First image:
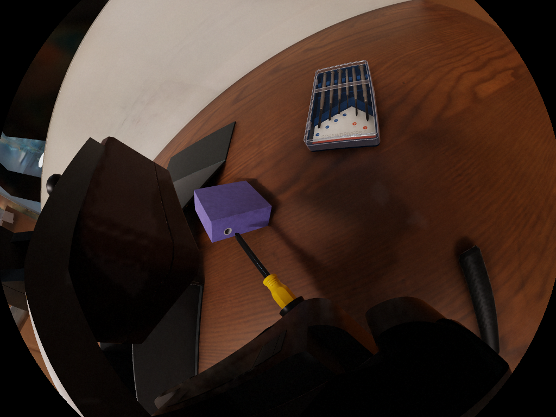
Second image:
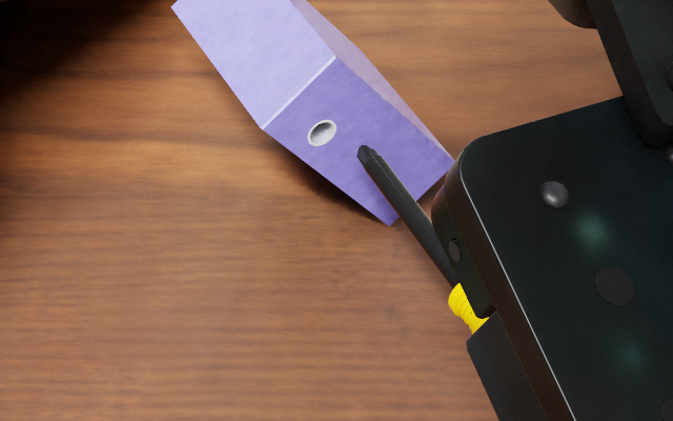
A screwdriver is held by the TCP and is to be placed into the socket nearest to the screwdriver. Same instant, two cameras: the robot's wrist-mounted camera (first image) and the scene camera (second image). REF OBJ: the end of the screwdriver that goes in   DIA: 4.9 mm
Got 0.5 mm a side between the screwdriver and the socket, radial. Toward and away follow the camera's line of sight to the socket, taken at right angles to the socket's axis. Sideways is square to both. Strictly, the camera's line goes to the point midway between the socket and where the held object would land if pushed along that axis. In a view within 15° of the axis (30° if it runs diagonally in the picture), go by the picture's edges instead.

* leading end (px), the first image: (235, 233)
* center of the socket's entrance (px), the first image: (227, 231)
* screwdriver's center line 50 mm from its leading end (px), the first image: (271, 281)
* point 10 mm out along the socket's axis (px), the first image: (233, 239)
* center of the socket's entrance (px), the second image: (322, 133)
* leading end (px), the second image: (361, 146)
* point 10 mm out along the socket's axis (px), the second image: (342, 159)
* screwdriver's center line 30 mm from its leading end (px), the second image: (427, 235)
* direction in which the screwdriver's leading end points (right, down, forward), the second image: [-0.46, -0.65, 0.61]
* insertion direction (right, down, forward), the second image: [-0.46, -0.62, 0.63]
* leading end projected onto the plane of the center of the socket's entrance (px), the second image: (342, 123)
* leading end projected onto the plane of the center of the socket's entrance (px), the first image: (230, 226)
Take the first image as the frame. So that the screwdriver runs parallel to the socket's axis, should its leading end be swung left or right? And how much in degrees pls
right, 1 degree
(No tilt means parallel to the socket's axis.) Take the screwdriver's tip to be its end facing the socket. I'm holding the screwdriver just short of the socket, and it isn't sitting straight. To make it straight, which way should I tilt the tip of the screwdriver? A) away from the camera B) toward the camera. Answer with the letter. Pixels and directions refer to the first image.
A
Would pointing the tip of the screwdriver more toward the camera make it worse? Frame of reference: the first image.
Yes
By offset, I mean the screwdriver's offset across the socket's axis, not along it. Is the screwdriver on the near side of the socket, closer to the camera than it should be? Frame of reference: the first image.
Yes
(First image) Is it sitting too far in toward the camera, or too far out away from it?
Too far in toward the camera
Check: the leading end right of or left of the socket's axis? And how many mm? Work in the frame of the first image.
right, 4.4 mm
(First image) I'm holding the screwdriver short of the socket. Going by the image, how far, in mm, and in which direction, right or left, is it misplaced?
4.4 mm, right
